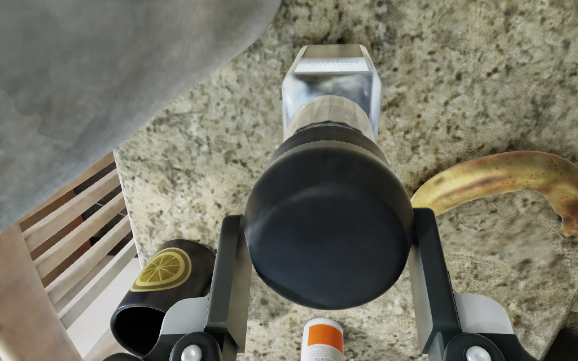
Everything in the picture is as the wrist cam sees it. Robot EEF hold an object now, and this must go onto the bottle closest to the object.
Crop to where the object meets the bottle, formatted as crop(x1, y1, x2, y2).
crop(190, 50, 470, 330)
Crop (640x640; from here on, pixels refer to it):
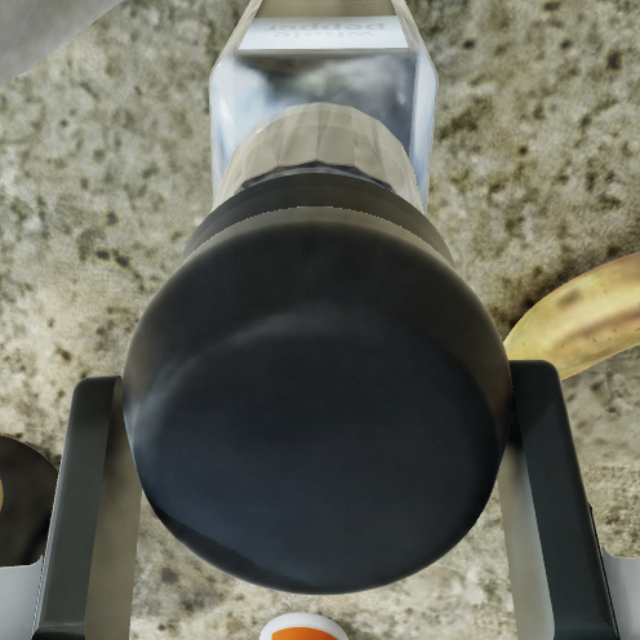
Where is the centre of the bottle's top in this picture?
(313,275)
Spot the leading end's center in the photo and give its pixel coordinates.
(313,308)
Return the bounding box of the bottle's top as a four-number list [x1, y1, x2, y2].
[201, 167, 429, 370]
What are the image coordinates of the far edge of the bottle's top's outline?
(308,371)
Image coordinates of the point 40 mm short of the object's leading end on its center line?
(311,460)
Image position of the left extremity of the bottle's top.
(199,269)
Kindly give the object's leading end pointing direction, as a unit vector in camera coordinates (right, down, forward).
[0.10, -0.46, 0.88]
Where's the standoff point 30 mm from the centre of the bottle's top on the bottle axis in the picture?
(308,361)
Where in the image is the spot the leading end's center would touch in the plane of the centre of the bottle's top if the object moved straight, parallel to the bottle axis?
(316,261)
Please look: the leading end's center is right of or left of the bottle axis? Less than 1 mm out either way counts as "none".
none
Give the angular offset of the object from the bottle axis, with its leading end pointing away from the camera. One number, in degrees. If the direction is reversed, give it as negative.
+1
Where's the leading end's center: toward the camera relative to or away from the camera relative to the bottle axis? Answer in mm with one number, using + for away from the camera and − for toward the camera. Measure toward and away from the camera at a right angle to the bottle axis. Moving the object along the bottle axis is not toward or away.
-2.9
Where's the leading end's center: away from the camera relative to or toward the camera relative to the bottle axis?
Toward
